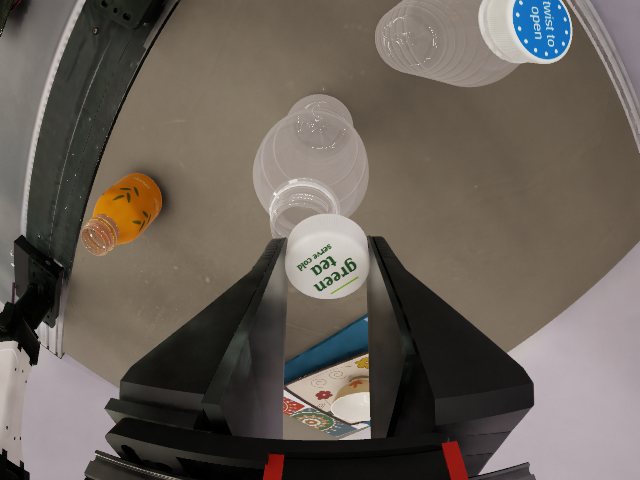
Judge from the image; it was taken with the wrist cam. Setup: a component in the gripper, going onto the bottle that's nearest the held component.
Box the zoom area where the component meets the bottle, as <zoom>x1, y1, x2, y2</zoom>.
<zoom>210, 110, 420, 320</zoom>
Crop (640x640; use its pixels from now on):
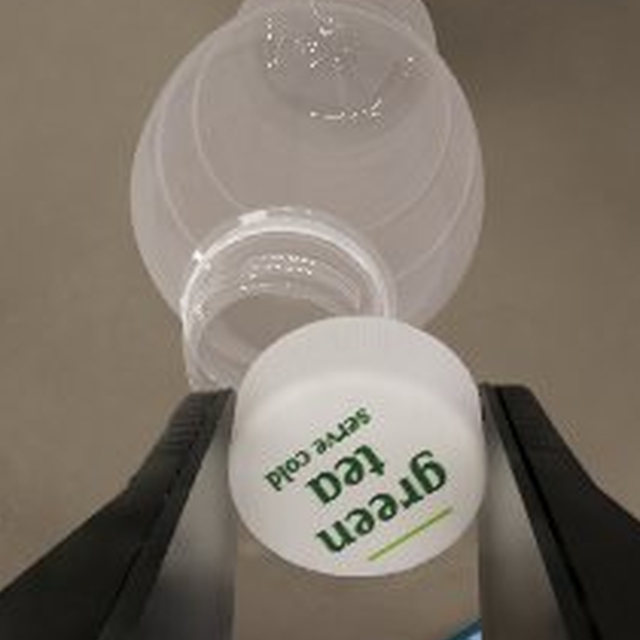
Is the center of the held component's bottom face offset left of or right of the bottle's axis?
right
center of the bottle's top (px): (277, 366)
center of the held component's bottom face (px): (358, 423)
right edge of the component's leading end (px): (479, 434)
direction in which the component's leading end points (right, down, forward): [0.02, -0.55, 0.84]
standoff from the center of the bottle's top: 10.9 mm
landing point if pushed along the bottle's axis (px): (359, 377)
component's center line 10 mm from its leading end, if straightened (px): (356, 473)
